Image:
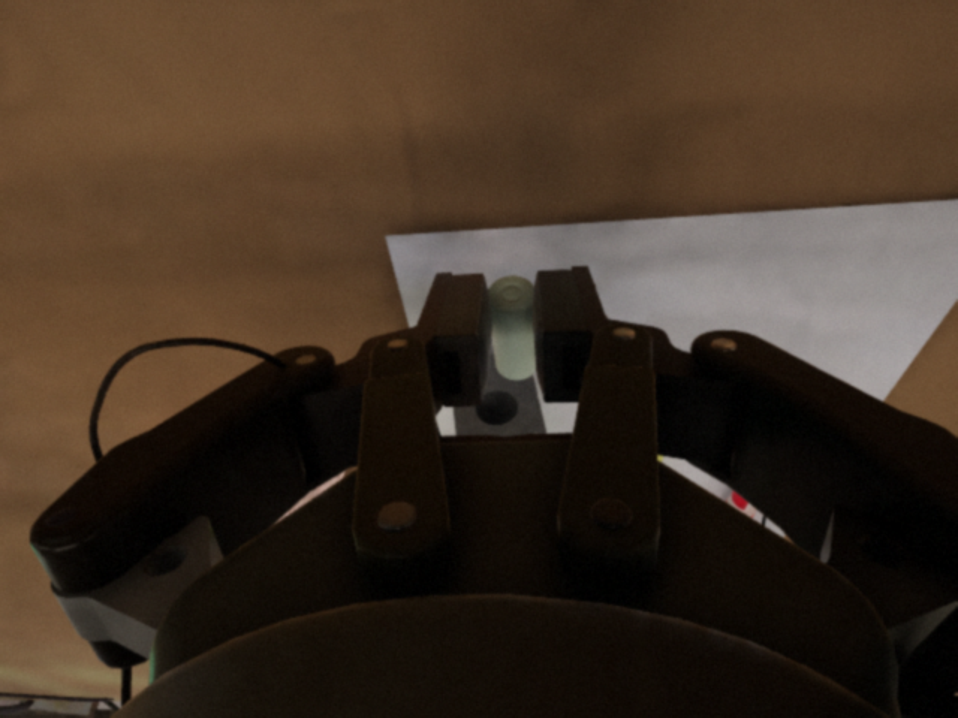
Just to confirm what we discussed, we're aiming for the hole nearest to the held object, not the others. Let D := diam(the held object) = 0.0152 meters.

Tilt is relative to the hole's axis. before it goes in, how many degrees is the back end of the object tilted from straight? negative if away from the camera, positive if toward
+8°

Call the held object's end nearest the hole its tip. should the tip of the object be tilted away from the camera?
no

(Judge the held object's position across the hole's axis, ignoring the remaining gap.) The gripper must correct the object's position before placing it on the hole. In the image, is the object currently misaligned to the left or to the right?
To the right
